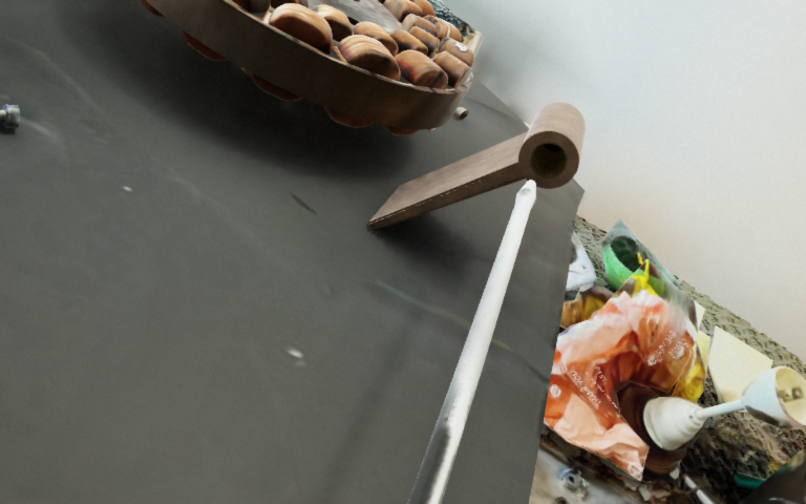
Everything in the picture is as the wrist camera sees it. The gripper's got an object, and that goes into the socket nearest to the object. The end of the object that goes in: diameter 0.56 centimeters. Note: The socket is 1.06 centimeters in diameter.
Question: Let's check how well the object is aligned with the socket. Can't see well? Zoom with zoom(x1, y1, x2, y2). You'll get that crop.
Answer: zoom(480, 130, 590, 240)
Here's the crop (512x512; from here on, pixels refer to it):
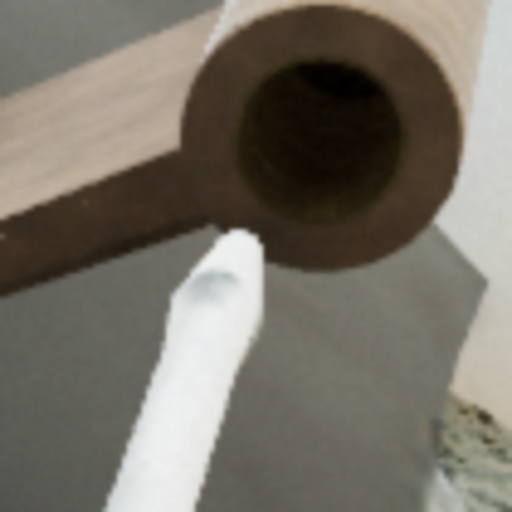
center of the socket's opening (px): (319, 140)
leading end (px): (238, 253)
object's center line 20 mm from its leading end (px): (202, 364)
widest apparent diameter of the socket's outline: 166 px
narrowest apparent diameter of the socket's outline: 157 px
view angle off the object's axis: 20°
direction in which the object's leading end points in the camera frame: [0.26, -0.41, 0.88]
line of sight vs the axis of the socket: 17°
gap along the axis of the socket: 8.3 mm
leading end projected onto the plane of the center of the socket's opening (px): (252, 214)
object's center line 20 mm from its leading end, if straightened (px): (202, 357)
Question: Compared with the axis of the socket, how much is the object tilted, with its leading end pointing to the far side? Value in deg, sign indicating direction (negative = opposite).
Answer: -1
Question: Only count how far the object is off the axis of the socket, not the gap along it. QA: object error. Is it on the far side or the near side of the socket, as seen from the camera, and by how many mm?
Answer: Far side, 6.2 mm
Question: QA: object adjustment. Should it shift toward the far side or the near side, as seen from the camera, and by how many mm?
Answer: Near side, 6.2 mm
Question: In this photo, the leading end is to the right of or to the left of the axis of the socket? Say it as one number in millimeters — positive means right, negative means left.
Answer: -2.6
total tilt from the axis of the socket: 1°
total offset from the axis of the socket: 6.7 mm
